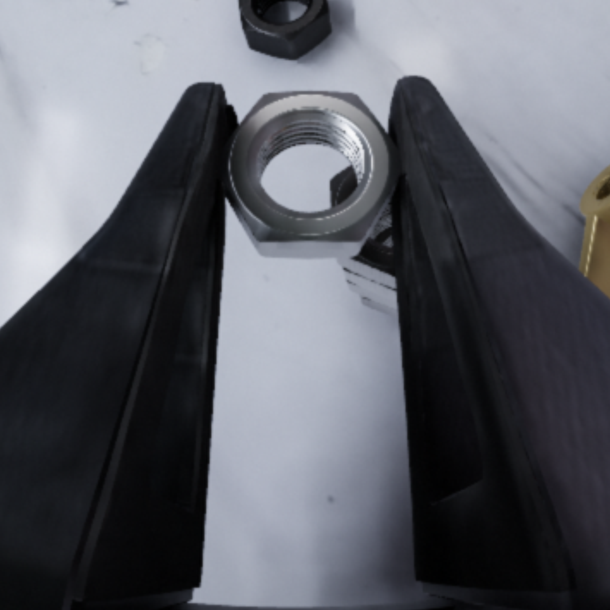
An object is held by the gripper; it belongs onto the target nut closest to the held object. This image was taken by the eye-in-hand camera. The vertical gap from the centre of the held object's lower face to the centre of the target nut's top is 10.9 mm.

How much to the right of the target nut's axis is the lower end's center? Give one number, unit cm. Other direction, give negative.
-1.38

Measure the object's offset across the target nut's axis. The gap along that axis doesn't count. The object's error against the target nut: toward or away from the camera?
Away

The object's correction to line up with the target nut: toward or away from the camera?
Toward

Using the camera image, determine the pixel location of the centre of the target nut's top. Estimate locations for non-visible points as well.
(401, 204)

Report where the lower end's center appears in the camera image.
(308, 188)

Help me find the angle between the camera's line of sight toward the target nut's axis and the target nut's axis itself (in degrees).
18°

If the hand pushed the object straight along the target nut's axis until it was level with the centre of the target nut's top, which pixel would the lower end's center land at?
(316, 209)

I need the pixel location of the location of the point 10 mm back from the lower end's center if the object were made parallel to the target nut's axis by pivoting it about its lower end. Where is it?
(301, 165)

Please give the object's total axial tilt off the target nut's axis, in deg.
7°
